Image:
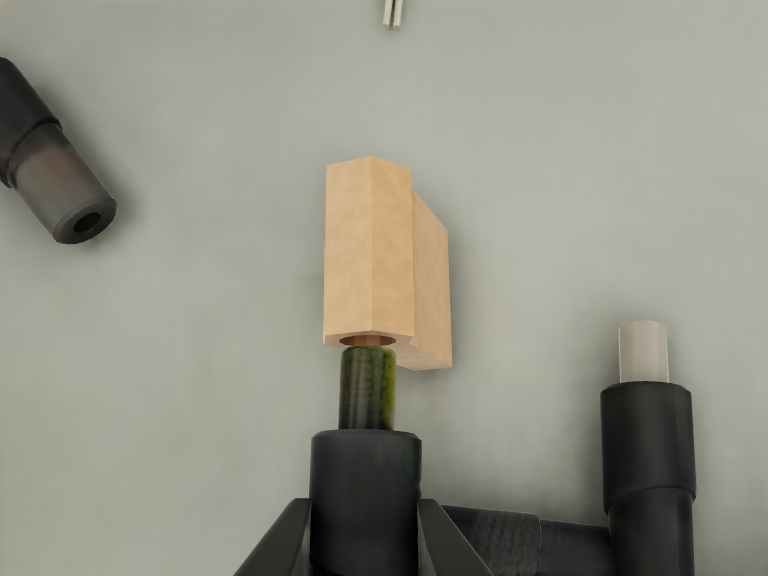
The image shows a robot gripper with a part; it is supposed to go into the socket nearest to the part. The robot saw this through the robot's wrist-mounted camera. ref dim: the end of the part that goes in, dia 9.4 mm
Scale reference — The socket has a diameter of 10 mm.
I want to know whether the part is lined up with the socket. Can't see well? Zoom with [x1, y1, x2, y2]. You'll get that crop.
[240, 240, 550, 550]
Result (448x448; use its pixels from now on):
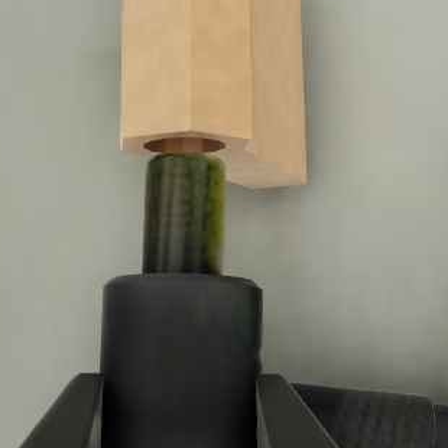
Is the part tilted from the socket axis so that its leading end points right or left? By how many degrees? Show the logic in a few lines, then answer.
Leading end at (185, 160)
30 mm back along its center line: (179, 434)
If it were straight, that would be at (186, 433)
The difference has a component of 7.5 px left
At about 9.28 px/mm, that's 7.5 / 9.28 = 0.8 mm
Its rear end leans asin(0.8 / 30) = 2° that way, so its leading end points right
So: 2 degrees right
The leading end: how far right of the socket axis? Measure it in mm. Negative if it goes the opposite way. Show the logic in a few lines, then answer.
Leading end at (185, 160), socket at (184, 146)
Gap along the axis ≈ 2.3 mm
Pushed straight in, it lands at (185, 140)
Its miss has a component of 1.2 px right
Scale that way ≈ 8.45 px/mm
Offset = 1.2 / 8.45 = 0.1 mm
So: +0.1
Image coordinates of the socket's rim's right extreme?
(226, 145)
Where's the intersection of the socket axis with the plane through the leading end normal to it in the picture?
(184, 165)
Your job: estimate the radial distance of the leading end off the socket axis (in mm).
3.2
